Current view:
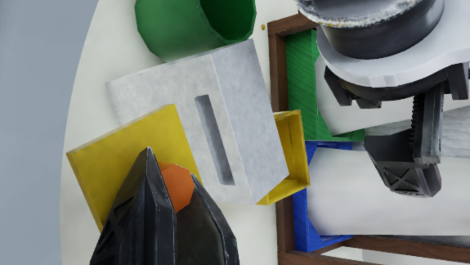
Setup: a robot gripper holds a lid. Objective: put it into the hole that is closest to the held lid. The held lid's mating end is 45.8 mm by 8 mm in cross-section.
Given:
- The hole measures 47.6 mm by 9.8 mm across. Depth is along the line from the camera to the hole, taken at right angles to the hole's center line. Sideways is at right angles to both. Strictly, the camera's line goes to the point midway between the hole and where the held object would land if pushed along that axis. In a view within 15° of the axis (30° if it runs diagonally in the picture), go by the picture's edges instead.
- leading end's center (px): (187, 154)
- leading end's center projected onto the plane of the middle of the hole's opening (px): (232, 128)
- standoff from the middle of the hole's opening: 32 mm
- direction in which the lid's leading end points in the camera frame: [0.76, -0.41, 0.50]
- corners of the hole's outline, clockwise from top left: (193, 96), (208, 94), (235, 185), (220, 184)
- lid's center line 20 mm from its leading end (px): (149, 177)
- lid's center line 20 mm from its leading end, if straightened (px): (153, 175)

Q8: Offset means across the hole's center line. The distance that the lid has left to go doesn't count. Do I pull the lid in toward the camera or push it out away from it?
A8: Push it out away from the camera, 14 mm.
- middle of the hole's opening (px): (214, 141)

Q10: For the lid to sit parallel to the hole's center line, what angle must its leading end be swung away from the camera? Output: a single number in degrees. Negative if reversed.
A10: 11.1

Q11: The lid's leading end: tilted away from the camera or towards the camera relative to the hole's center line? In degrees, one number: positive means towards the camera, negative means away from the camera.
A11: 11.1

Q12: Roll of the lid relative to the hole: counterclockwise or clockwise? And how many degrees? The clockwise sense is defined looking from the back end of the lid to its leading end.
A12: 1.5° clockwise

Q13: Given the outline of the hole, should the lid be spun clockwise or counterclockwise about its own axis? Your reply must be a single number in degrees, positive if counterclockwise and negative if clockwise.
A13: 1.5
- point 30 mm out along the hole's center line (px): (174, 166)
